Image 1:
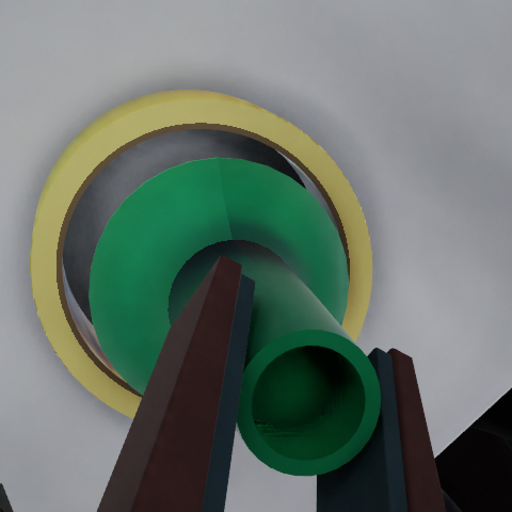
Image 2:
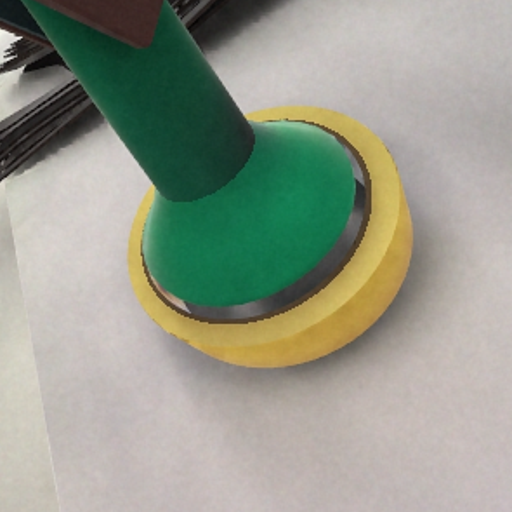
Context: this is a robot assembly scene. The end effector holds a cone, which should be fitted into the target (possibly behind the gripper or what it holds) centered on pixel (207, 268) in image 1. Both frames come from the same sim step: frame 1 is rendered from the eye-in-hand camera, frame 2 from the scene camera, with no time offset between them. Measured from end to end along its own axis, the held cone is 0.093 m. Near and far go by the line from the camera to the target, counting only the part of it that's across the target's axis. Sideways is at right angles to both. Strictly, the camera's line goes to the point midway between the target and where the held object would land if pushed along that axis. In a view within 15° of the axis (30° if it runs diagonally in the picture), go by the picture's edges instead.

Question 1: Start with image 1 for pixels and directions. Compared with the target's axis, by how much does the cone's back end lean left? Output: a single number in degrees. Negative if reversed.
-2
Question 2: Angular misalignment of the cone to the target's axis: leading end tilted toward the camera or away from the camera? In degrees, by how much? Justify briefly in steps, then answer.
If it were straight, the cone would be seen about 16° from end-on
It's seen about 15° from end-on
Its back end leans 16 - 15 = 1° toward the camera, so its leading end points away from the camera
=> Away, 1°
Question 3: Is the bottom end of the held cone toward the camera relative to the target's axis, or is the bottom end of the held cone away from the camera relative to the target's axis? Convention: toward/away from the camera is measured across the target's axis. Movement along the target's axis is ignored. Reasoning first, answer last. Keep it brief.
Image 1: leading end at (219, 286), target at (207, 268)
Image 2: leading end at (237, 208), target at (239, 209)
Let g be the gap along the axis, d the offset away from image 1's camera, and s the offset to the right in image 1
s ≈ 0.6 mm
In image 1 it looks 5.8 mm out along the axis: 0.26 g + 0.97 d - 0.01 s = 5.8
In image 2 it looks 0.7 mm out along the axis: 0.7 g - 0.7 d - 0.13 s = 0.7
Solving: g = 5.6 mm, d = 4.5 mm
=> Away
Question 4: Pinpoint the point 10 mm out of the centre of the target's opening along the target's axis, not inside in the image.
(211, 277)
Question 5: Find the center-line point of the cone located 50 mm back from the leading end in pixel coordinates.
(254, 337)
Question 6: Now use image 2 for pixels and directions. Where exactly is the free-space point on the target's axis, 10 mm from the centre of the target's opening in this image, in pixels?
(225, 192)
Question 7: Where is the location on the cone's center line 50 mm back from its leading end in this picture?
(151, 90)
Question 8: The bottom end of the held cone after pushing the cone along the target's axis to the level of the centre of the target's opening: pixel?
(244, 217)
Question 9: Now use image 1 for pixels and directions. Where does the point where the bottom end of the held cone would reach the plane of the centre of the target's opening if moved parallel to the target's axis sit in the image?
(216, 281)
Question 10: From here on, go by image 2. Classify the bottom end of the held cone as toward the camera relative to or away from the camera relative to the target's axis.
Toward
